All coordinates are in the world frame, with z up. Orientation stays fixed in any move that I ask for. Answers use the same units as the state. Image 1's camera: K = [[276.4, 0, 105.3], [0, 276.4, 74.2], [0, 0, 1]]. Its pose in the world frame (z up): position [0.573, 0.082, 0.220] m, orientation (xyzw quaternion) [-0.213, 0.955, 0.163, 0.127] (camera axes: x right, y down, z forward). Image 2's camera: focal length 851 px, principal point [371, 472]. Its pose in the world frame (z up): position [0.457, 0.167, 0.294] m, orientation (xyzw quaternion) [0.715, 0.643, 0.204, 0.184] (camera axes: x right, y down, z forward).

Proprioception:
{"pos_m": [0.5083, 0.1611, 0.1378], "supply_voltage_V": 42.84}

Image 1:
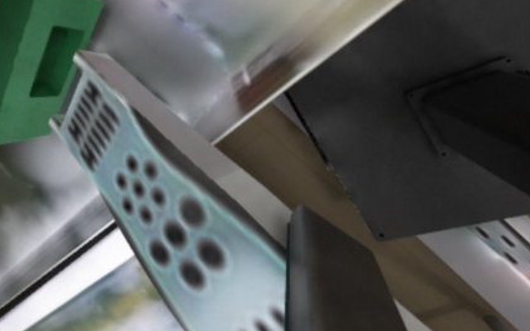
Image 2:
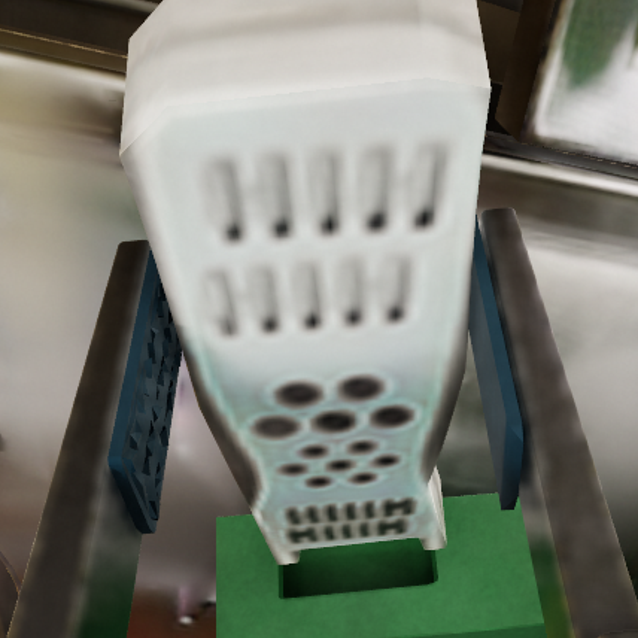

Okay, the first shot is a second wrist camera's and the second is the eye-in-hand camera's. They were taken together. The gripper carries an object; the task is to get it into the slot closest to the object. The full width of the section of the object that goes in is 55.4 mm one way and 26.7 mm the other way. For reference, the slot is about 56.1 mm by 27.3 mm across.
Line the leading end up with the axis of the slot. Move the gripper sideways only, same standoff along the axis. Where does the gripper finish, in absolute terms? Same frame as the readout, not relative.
[0.5082, 0.1593, 0.1378]
